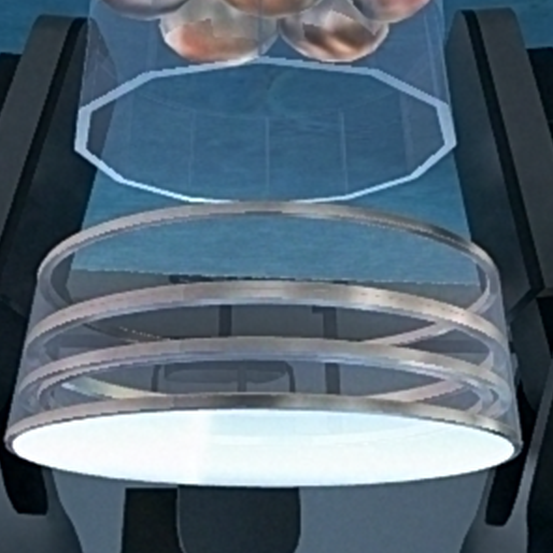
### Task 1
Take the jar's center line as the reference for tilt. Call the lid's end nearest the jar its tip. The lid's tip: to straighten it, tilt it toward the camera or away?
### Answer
Toward, by 5°.
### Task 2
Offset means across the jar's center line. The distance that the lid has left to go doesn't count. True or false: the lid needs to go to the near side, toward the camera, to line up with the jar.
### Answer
True
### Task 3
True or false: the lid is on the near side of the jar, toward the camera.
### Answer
False
